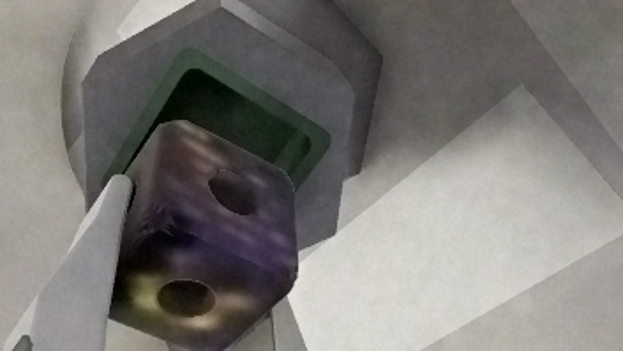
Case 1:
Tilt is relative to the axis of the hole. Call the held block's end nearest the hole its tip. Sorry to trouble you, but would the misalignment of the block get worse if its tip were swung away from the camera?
No

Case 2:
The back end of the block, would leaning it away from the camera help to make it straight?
No

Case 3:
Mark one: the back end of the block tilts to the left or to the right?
left

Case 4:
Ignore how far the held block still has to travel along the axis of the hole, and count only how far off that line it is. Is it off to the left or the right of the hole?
left

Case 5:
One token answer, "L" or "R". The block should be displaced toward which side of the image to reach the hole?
R

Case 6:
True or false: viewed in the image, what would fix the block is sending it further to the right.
True
